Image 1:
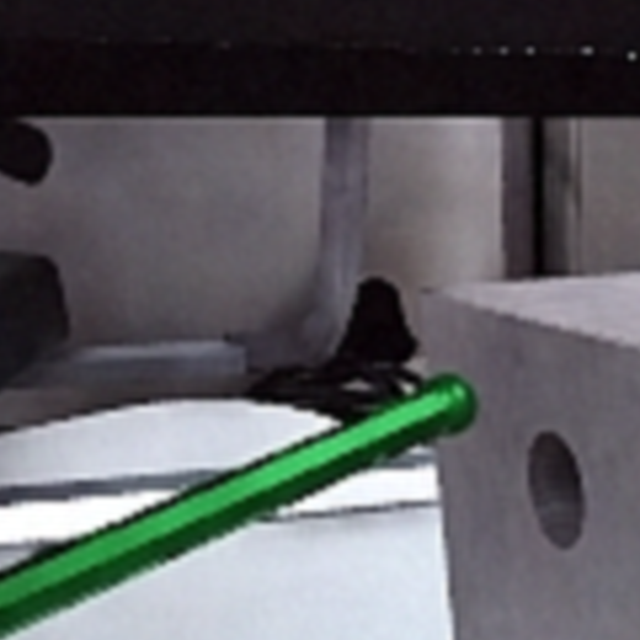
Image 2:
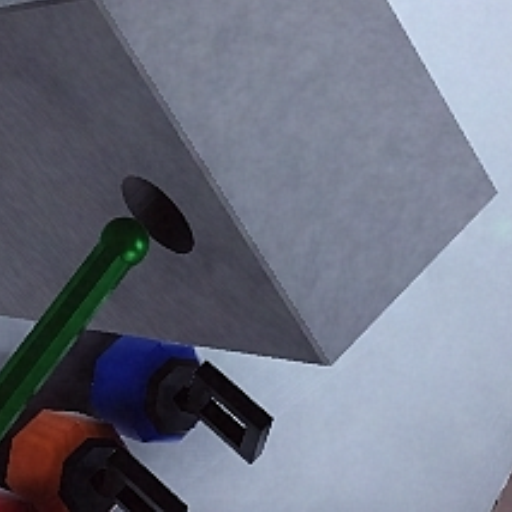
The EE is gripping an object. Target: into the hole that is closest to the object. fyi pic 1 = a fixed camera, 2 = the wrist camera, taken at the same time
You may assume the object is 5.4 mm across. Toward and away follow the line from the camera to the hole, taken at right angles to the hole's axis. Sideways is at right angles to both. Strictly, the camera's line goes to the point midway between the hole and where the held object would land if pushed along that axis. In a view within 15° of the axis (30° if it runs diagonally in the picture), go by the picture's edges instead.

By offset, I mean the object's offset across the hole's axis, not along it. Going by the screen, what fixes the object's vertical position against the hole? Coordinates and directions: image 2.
Bring it lower
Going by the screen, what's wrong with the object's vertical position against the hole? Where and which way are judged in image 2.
It's high
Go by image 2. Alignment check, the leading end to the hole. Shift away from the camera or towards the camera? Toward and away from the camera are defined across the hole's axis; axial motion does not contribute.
Away
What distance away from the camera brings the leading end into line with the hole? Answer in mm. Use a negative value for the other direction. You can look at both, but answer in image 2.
10
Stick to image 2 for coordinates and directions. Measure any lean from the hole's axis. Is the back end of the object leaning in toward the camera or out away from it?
away
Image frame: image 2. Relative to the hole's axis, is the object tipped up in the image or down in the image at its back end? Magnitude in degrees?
11° down
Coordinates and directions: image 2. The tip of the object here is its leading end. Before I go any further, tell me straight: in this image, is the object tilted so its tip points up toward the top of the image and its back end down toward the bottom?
Yes
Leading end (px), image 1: [469, 395]
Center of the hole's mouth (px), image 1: [555, 490]
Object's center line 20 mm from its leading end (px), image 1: [295, 473]
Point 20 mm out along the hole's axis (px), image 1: [355, 521]
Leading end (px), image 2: [139, 222]
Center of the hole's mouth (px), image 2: [157, 215]
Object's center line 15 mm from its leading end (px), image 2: [51, 338]
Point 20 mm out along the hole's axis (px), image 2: [27, 331]
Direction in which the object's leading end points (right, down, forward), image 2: [0.59, -0.77, 0.25]
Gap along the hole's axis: 6 mm
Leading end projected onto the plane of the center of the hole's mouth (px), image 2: [180, 186]
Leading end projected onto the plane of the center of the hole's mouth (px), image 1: [529, 388]
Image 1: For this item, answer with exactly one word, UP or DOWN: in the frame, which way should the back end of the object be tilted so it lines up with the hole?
UP
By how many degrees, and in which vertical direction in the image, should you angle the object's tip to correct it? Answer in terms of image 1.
14° down
